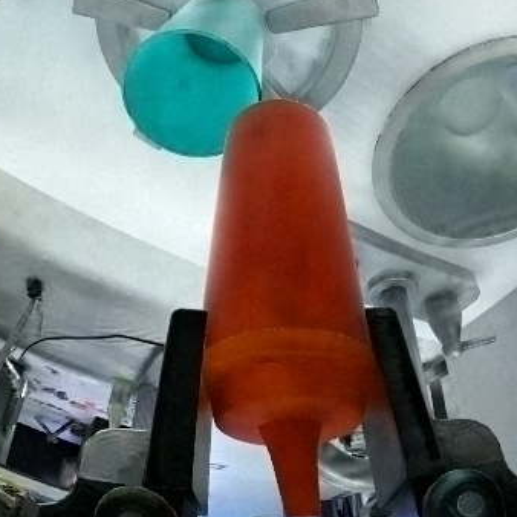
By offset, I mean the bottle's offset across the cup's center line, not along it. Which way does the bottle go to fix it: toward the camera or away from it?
Toward the camera, 5 mm.
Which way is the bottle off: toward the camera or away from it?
Away from the camera, 5 mm.
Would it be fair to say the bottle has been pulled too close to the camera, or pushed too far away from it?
pushed
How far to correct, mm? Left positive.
32 mm
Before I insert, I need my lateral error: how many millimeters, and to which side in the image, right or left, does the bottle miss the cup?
32 mm, right
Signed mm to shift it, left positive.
32 mm
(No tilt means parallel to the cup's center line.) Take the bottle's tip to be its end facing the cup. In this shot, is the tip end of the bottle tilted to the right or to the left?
It's tilted to the left.
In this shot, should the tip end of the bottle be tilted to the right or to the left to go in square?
It should be tilted to the right.
